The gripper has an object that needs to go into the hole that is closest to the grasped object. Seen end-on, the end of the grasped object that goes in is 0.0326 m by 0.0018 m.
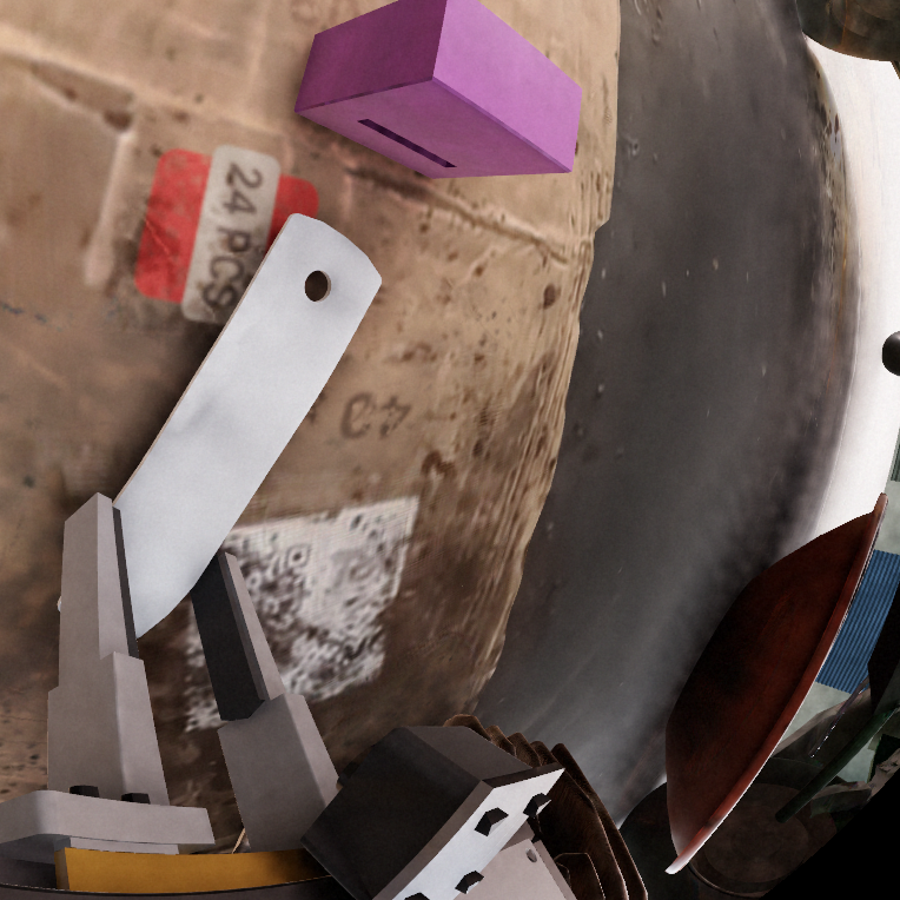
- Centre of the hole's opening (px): (409, 144)
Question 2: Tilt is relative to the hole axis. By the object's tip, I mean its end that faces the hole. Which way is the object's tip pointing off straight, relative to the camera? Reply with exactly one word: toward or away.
away
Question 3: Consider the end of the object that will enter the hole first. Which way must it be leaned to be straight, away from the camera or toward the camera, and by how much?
Toward the camera, 10.8°
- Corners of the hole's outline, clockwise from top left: (356, 121), (368, 118), (457, 166), (445, 167)
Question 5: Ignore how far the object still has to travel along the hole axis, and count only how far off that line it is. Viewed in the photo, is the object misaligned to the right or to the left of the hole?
Left
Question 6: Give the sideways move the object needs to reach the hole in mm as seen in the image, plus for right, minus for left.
+10.7 mm
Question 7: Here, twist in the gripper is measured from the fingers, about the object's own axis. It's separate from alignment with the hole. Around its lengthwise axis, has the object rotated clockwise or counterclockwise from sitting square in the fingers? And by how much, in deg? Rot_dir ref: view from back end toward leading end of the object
6.7° counterclockwise
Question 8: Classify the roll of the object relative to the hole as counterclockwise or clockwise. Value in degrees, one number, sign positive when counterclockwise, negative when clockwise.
5.7
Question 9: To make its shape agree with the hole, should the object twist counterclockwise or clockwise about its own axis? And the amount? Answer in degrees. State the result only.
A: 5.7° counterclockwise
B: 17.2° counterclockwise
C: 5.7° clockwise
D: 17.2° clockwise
C
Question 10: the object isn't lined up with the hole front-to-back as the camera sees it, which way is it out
forward, toward the camera
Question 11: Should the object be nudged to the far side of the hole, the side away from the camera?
Yes
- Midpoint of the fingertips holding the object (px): (154, 544)
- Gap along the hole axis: 30.5 mm
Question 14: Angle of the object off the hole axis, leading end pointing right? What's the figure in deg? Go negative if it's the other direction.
13.9
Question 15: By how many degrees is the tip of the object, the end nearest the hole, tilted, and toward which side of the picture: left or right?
13.9° to the right
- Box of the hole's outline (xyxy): [356, 118, 457, 167]
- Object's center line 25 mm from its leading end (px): (298, 320)
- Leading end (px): (345, 238)
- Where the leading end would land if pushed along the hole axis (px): (373, 131)
